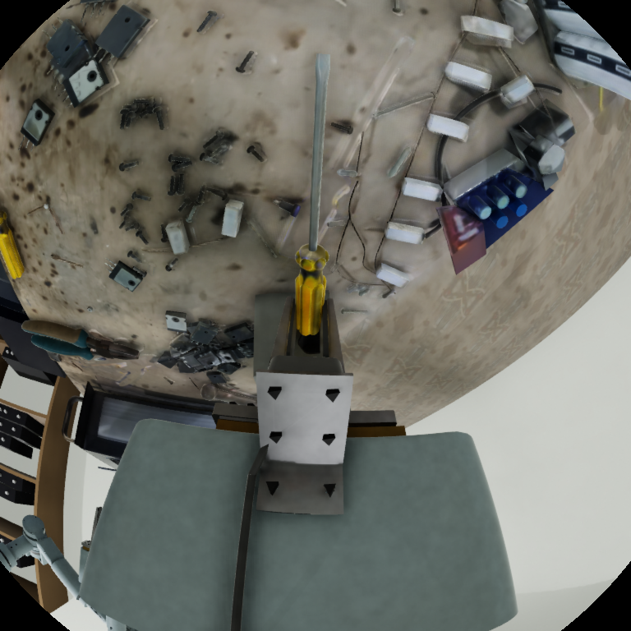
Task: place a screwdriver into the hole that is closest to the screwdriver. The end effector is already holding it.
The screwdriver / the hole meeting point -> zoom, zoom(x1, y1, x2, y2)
zoom(220, 240, 350, 370)
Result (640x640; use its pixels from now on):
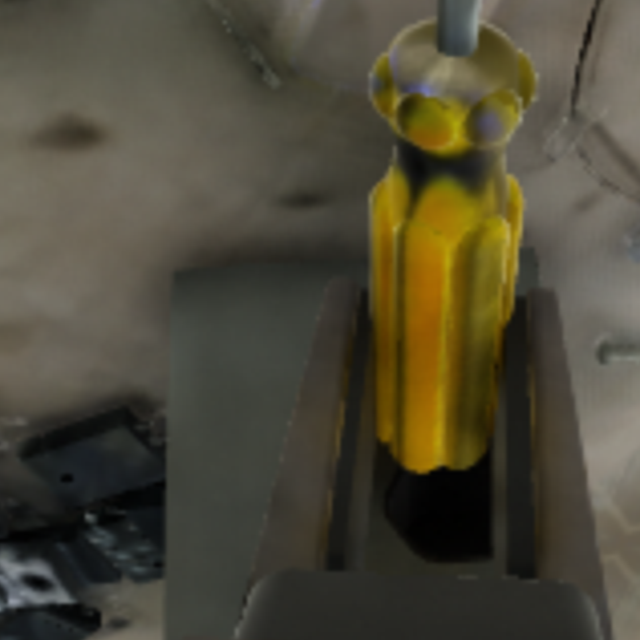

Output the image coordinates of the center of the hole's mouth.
(457, 501)

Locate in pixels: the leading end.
(434, 433)

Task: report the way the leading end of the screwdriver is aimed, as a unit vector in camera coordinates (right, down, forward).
[-0.05, 0.63, 0.77]

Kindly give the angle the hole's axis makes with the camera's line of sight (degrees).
33

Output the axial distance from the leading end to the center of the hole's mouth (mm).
9.2

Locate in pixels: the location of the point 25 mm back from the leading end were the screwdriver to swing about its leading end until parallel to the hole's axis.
(437, 322)

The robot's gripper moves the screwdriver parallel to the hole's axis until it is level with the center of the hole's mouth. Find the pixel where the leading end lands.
(434, 468)

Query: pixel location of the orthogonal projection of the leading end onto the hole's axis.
(459, 466)

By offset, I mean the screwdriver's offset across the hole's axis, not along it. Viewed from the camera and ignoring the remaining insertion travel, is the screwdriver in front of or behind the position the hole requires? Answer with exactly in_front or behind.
behind

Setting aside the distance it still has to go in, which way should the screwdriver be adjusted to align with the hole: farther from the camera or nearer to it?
Nearer
